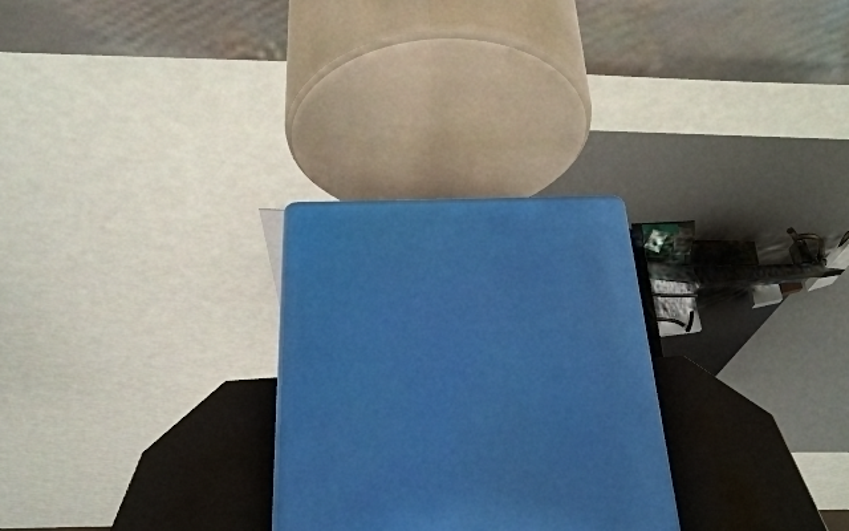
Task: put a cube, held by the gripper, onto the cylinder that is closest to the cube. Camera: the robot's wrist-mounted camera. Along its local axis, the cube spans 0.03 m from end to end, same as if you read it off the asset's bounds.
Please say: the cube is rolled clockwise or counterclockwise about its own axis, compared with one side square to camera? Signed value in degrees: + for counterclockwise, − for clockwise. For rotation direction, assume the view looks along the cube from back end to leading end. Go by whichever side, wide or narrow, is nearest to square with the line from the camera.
-4.2
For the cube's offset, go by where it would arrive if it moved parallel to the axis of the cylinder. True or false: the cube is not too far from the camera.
False
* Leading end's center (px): (447, 282)
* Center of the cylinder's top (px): (439, 142)
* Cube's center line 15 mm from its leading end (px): (456, 440)
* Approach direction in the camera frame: [-0.04, -0.87, 0.50]
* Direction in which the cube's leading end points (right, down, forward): [-0.04, -0.87, 0.50]
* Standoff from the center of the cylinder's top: 14.5 mm
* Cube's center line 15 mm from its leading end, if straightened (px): (457, 440)
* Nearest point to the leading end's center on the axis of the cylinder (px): (447, 273)
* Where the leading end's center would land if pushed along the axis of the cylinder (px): (439, 153)
